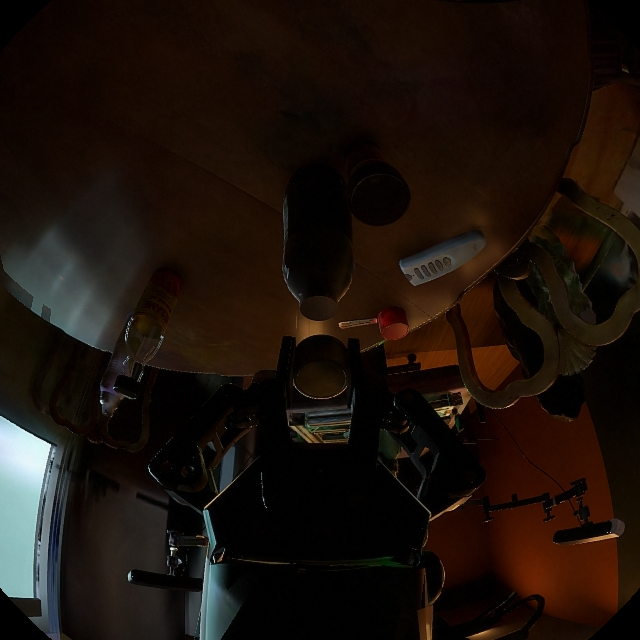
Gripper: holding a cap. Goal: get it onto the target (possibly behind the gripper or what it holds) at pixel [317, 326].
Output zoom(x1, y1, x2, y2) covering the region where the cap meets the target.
zoom(260, 280, 390, 410)
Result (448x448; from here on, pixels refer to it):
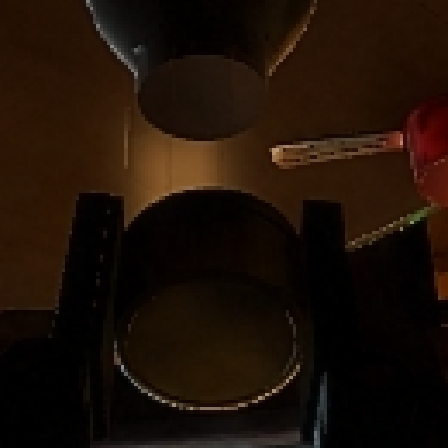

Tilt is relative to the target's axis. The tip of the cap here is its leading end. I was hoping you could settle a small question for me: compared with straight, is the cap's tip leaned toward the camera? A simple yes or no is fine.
No

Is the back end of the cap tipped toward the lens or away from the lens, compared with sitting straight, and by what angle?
Toward the lens, 18°

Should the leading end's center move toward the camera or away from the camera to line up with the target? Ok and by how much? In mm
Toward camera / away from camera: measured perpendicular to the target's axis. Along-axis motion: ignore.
toward, 7.5 mm

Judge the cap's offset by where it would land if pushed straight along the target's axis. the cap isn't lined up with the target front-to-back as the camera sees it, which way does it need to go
forward, toward the camera

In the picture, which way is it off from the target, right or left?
right

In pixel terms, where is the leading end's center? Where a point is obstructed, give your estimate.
[209, 265]

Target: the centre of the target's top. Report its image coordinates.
[197, 160]

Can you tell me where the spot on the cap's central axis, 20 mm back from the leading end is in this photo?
[210, 345]

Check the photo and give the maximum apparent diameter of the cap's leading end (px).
186 px

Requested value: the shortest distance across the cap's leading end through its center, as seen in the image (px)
146 px

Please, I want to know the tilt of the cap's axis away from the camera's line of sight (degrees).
40 degrees

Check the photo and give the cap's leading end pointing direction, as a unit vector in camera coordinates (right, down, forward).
[-0.01, -0.54, 0.84]

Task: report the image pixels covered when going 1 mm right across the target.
5.6

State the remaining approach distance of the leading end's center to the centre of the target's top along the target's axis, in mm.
17.5 mm

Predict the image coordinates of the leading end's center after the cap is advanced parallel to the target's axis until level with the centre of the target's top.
[208, 184]
